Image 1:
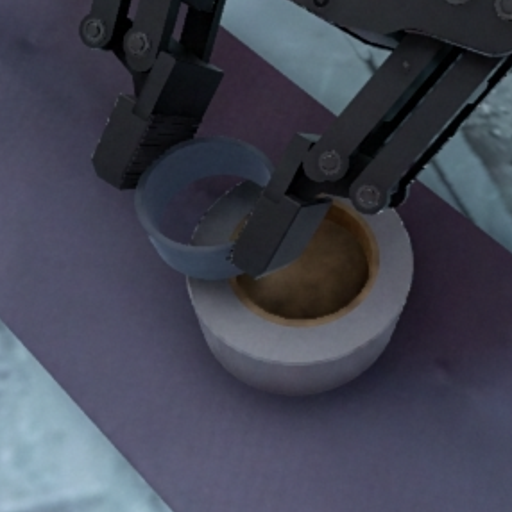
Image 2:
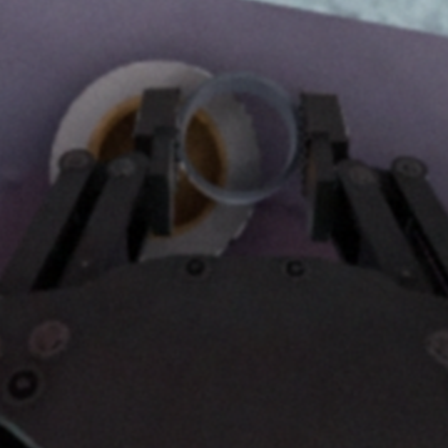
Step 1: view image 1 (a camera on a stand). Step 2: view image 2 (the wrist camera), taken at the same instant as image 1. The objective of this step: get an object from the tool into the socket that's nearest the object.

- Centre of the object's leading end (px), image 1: (220, 221)
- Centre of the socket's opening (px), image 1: (304, 255)
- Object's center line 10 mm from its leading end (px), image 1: (213, 201)
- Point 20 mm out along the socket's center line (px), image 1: (306, 214)
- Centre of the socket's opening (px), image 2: (155, 164)
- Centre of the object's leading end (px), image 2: (237, 143)
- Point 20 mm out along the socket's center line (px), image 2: (148, 159)
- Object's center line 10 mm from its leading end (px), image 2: (238, 136)
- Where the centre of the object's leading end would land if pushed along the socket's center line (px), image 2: (237, 144)
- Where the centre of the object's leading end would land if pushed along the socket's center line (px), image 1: (221, 227)
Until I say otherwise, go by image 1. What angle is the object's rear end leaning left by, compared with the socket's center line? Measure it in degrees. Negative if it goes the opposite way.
3
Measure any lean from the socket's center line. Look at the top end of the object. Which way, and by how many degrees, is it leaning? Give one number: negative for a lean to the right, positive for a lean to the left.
+3°
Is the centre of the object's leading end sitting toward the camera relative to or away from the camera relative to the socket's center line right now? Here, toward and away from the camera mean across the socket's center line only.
Away
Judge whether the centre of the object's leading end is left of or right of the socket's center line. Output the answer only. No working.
Left
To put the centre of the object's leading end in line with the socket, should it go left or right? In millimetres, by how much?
18.6 mm right
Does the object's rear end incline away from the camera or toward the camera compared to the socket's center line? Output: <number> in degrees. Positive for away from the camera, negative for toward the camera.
-3
